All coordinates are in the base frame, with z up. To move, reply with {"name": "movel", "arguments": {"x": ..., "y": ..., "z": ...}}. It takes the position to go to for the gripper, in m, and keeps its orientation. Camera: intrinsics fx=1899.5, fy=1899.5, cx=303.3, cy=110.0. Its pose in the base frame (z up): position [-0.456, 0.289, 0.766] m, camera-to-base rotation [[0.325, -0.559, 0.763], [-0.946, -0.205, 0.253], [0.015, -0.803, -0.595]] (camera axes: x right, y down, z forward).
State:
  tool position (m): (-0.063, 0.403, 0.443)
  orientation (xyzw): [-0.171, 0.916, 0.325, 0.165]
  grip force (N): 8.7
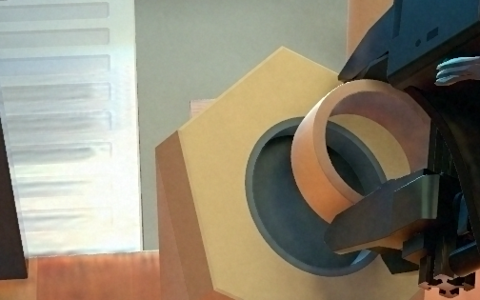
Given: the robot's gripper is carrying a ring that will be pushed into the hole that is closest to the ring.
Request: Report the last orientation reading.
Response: [-0.171, 0.916, 0.325, 0.165]
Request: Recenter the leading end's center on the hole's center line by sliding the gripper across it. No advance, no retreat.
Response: {"name": "movel", "arguments": {"x": -0.071, "y": 0.406, "z": 0.443}}
